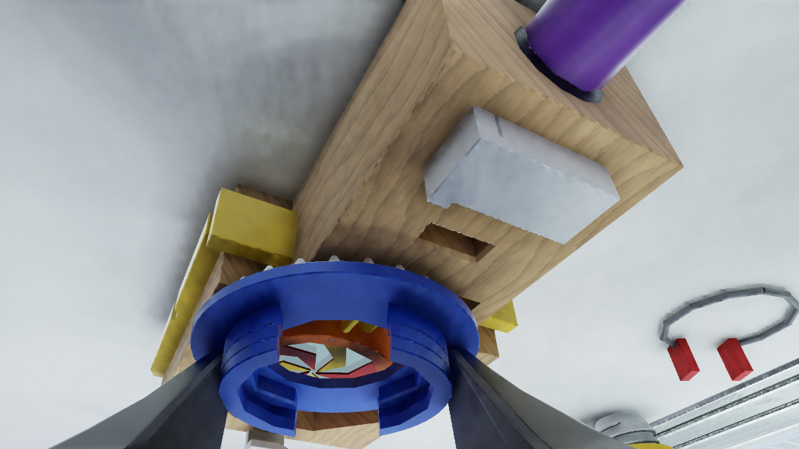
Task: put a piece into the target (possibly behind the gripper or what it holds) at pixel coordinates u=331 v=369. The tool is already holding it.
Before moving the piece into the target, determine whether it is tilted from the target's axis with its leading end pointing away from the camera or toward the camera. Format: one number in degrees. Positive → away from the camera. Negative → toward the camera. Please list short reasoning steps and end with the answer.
If it were straight, the piece would be seen about 59° from end-on
It's seen about 59° from end-on
Its tail end leans 59 - 59 = 0°
Answer: 0
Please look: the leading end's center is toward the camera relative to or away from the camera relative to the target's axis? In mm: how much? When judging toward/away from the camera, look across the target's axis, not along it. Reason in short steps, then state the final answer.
Leading end at [336, 332], target at [331, 369]
Gap along the axis ≈ 1.4 mm
Pushed straight in, it lands at [336, 328]
Its miss has a component of 41.8 px toward the camera
Scale that way ≈ 1.55 px/mm
Offset = 41.8 / 1.55 = 27.0 mm
Answer: Toward, 27.0 mm
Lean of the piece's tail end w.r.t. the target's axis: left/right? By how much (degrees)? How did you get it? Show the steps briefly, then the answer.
Leading end at [336, 332]
20 mm back along its center line: [336, 396]
If it were straight, that would be at [335, 396]
The difference has a component of 1.1 px right
At about 3.72 px/mm, that's 1.1 / 3.72 = 0.3 mm
Its tail end leans asin(0.3 / 20) = 1° that way, so its leading end points left
Answer: Right, 1°
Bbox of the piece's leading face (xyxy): [208, 254, 461, 385]
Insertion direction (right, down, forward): [0.00, -0.79, 0.61]
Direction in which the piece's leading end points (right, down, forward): [-0.02, -0.80, 0.61]
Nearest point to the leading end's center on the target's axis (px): [331, 373]
